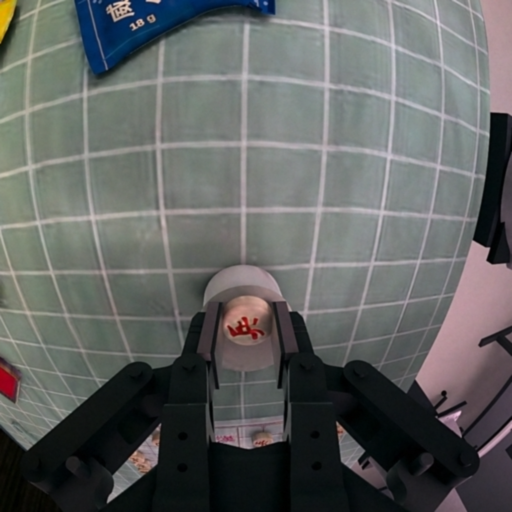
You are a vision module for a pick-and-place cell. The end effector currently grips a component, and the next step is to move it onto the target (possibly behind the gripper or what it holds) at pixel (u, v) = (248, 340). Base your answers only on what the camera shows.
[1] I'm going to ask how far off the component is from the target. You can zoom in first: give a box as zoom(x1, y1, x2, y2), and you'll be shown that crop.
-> zoom(100, 130, 360, 390)
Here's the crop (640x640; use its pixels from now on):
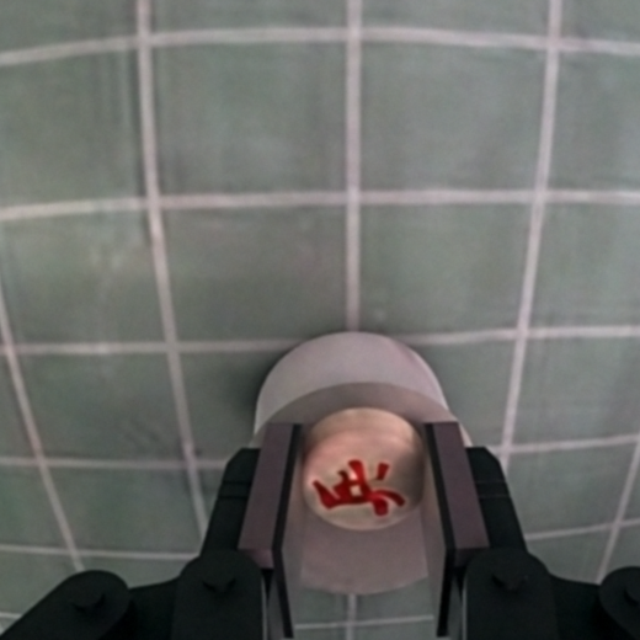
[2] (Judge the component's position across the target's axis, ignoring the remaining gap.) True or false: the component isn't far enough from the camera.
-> True
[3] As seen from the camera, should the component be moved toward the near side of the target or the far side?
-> far
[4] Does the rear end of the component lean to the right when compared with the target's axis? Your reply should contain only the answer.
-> No
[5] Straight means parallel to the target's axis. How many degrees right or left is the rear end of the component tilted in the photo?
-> 5° left.
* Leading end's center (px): (363,455)
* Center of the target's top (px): (364,517)
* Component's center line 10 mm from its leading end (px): (363,487)
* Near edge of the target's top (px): (349,417)
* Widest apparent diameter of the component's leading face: 122 px
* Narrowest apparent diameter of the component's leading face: 96 px
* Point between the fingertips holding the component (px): (363,480)
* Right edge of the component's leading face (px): (424,449)
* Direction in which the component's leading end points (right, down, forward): [-0.03, -0.42, 0.91]
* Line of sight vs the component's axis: 38°
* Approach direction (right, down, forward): [-0.12, -0.41, 0.90]
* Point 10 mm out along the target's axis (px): (368,549)
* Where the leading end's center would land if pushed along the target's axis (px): (362,450)
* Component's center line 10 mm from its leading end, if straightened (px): (367,486)
